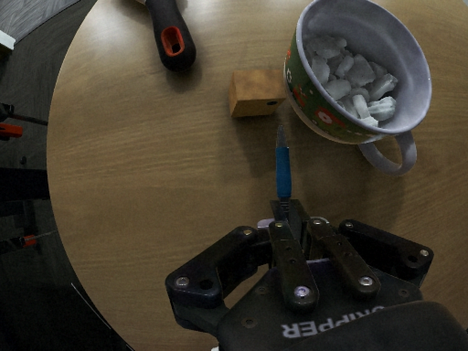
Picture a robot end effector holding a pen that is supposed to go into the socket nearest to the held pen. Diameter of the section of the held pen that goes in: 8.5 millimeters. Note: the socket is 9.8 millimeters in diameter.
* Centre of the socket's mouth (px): (272, 103)
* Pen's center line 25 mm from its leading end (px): (282, 158)
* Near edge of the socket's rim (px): (271, 101)
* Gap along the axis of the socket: 2.21 cm
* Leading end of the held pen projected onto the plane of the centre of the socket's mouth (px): (276, 98)
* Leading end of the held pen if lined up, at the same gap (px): (276, 129)
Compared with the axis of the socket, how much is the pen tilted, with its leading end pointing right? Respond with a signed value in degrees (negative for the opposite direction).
5
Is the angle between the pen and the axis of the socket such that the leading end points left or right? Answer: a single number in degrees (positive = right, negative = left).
5
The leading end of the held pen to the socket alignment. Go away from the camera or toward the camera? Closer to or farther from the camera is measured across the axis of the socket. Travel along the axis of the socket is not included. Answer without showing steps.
Away
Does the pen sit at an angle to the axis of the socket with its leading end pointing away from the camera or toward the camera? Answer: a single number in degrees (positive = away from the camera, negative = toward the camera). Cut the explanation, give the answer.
2
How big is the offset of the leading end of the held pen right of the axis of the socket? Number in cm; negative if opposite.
0.40
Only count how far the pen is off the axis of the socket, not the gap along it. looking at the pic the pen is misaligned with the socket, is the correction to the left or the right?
to the left
